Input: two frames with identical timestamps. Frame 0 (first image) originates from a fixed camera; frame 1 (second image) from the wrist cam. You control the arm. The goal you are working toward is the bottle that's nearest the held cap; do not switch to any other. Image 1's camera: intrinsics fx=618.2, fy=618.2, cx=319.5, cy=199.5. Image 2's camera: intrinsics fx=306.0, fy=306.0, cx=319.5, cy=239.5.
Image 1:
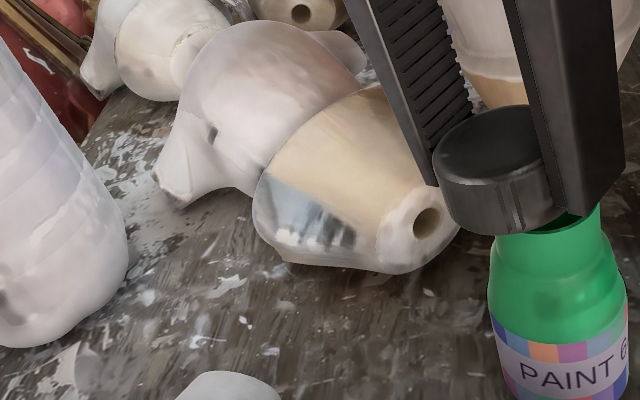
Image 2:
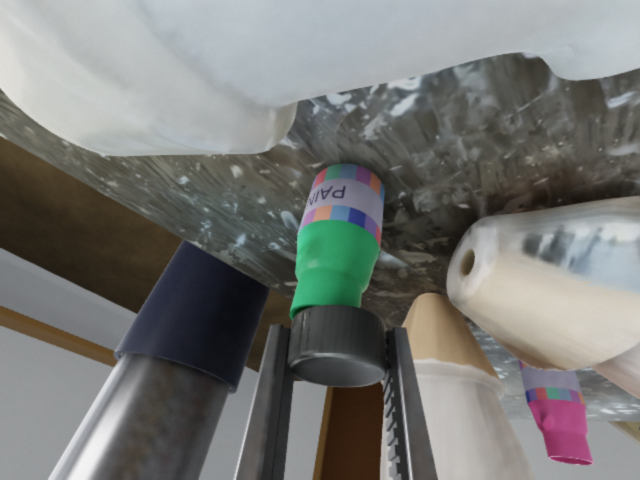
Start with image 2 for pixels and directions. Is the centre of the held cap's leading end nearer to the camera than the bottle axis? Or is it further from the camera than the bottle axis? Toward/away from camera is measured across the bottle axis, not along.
nearer
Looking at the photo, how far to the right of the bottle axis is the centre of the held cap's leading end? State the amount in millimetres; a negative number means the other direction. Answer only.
6.1
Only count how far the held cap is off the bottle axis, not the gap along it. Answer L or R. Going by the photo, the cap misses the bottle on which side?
R
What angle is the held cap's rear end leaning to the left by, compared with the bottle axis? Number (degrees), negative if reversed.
-6
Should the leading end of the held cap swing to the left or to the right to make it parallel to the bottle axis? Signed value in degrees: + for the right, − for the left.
6
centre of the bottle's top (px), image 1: [542, 197]
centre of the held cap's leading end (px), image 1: [511, 191]
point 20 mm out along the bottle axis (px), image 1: [534, 138]
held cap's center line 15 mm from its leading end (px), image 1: [498, 147]
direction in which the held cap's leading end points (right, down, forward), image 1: [0.38, 0.77, 0.51]
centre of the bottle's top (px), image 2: [323, 321]
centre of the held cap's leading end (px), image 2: [338, 326]
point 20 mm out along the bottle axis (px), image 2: [313, 372]
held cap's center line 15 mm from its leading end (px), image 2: [336, 366]
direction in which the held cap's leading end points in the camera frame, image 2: [0.07, -0.76, 0.64]
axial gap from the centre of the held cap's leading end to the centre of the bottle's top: 2.8 mm
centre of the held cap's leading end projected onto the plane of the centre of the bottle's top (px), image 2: [339, 319]
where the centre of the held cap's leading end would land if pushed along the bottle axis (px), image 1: [513, 199]
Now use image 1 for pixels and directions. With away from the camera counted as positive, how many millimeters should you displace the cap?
-0.9 mm
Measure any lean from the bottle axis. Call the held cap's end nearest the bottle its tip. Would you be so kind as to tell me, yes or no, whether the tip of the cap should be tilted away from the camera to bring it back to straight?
Yes
